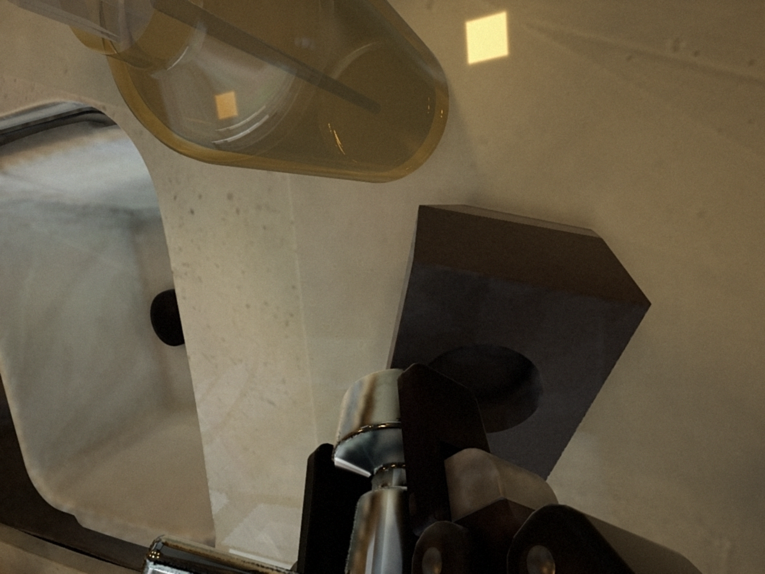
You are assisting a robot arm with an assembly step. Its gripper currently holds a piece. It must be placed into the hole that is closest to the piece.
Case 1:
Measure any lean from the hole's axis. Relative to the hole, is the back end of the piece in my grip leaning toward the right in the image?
Yes

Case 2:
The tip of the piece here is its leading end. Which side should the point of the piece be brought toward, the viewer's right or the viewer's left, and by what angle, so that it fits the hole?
The viewer's right, 2°

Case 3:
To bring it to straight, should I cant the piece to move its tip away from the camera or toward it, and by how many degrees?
Tip away from the camera, 4°

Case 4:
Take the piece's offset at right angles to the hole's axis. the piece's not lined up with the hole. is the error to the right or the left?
to the left
